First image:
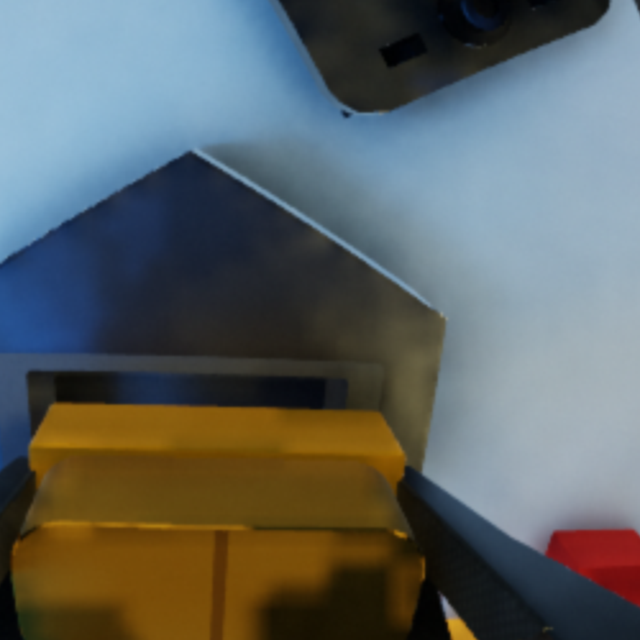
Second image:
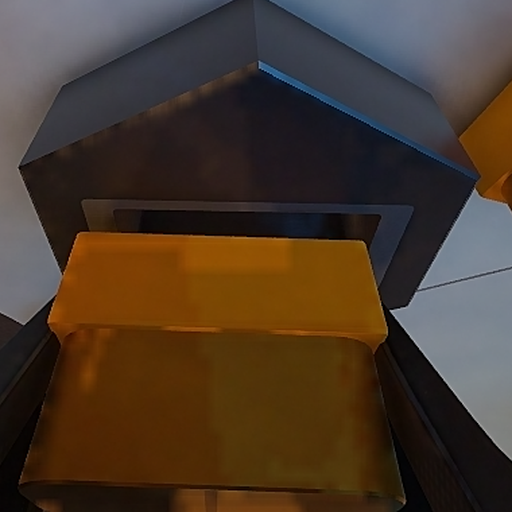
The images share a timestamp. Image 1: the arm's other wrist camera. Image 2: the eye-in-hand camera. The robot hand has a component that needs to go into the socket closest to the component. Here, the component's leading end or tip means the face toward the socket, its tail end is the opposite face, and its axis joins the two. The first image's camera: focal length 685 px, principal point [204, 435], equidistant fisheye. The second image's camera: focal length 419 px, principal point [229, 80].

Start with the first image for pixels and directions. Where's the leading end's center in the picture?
[214, 479]

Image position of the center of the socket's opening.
[185, 447]

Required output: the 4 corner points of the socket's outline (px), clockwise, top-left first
[25, 370], [348, 378], [331, 518], [38, 509]

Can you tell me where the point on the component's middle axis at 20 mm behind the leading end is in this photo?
[216, 536]

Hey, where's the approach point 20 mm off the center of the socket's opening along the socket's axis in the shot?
[180, 497]

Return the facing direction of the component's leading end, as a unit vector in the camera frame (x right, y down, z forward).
[0.00, -0.42, 0.91]

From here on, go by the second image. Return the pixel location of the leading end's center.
[220, 272]

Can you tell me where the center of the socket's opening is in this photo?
[244, 249]

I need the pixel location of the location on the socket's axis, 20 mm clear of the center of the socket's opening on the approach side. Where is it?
[246, 334]

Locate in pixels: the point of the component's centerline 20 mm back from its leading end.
[216, 369]

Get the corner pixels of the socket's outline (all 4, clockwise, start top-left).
[112, 208], [382, 214], [355, 284], [128, 279]

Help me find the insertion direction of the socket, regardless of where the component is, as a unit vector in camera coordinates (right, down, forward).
[0.01, -0.60, 0.80]

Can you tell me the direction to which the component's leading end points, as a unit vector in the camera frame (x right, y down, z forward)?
[0.02, -0.60, 0.80]

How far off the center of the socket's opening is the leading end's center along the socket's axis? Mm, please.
8 mm

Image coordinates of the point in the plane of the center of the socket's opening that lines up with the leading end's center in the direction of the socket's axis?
[221, 242]

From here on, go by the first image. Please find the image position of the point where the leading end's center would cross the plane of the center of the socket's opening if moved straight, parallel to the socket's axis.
[214, 461]

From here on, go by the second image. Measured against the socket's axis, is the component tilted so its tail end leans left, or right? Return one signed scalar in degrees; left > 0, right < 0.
+1

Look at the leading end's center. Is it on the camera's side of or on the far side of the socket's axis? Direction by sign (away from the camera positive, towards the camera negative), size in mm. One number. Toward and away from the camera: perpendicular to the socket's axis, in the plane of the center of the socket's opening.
-3

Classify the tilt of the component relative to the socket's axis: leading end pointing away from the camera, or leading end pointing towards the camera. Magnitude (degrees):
0°

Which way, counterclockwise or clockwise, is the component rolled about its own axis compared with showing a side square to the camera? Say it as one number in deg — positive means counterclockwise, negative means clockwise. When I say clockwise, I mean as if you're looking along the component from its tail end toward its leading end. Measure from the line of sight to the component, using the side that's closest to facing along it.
+1
